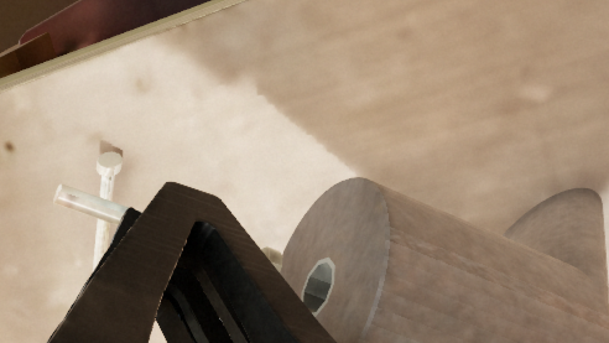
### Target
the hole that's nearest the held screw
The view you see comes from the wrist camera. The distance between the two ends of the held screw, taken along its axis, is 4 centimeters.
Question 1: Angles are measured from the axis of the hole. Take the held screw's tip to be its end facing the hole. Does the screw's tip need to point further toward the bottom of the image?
Yes
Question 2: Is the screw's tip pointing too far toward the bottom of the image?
No
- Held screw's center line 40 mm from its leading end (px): (58, 193)
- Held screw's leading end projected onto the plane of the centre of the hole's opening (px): (330, 290)
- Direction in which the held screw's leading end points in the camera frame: [0.91, 0.35, 0.25]
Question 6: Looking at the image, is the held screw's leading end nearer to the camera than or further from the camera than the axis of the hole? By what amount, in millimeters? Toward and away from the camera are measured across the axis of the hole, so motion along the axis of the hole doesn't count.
Nearer, 6 mm
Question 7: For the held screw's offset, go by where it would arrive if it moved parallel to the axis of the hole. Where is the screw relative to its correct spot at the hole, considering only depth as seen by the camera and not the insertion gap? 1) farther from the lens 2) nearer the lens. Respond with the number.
2
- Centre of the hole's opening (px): (317, 287)
